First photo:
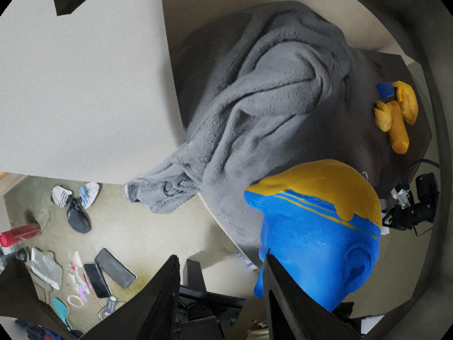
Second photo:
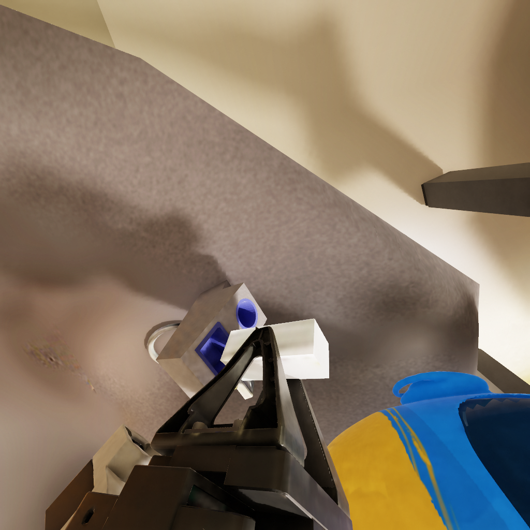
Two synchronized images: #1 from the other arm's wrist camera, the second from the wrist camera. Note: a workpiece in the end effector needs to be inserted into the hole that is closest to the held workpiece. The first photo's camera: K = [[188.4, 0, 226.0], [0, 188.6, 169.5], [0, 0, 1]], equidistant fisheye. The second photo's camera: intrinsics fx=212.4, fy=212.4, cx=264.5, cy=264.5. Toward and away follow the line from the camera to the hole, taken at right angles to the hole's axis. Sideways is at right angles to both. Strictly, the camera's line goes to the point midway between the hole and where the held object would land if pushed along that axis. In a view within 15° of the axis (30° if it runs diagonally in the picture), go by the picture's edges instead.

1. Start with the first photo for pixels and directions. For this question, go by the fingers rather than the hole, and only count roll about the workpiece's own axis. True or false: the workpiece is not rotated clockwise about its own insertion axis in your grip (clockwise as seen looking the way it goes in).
True

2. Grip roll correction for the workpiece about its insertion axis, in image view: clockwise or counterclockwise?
clockwise

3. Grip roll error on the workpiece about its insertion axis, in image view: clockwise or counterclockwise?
counterclockwise

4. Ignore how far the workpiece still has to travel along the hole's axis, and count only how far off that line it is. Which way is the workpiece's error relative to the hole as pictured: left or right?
Left

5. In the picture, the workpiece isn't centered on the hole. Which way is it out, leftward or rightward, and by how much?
Leftward, 3.5 mm

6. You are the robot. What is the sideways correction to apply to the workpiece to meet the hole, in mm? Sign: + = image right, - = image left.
+3.5 mm

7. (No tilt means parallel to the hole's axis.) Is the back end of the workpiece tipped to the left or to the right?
left

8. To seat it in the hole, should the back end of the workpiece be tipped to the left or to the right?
right

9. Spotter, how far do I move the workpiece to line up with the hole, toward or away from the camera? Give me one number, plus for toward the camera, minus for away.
-4.1 mm

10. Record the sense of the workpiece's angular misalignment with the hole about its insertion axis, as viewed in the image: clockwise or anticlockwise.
anticlockwise

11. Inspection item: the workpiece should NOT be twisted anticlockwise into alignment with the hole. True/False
True
